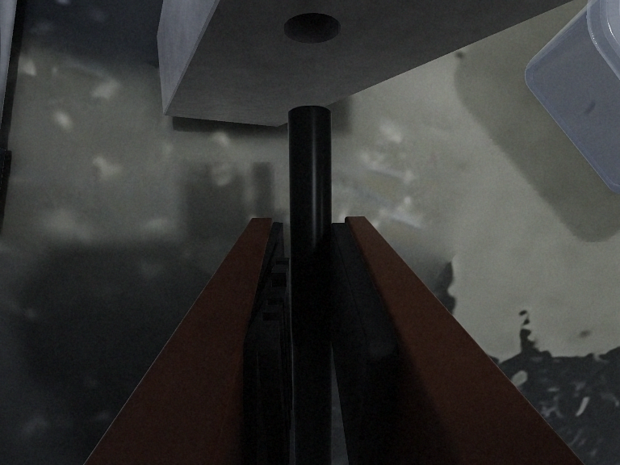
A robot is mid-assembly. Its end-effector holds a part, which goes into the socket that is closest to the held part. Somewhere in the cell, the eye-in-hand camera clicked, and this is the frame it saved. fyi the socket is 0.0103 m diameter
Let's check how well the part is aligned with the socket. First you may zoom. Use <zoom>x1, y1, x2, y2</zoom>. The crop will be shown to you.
<zoom>120, 0, 460, 340</zoom>
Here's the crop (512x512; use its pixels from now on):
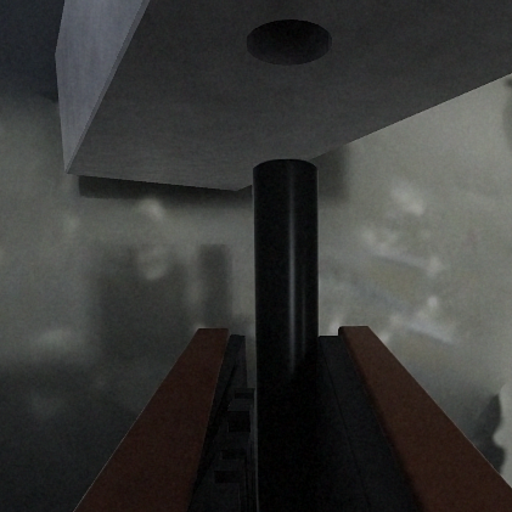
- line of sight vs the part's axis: 75 degrees
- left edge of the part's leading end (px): (252, 167)
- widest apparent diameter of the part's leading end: 66 px
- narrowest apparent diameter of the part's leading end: 19 px
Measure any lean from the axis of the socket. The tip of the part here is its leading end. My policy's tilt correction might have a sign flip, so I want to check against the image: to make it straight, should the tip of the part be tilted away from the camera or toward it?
The tip should be tilted toward the camera.
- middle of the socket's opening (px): (288, 44)
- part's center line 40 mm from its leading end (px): (288, 451)
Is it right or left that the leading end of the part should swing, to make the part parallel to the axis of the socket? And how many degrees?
0 degrees
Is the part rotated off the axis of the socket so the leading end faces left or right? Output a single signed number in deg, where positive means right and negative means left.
0
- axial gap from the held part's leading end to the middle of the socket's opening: 12 mm
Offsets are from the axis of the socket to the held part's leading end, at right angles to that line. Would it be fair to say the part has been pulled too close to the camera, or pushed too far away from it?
pushed
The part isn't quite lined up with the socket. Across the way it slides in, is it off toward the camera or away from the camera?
away
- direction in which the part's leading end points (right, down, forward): [-0.01, -0.99, -0.12]
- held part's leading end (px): (285, 167)
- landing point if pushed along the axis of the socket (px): (283, 68)
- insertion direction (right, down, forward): [-0.01, -0.99, -0.15]
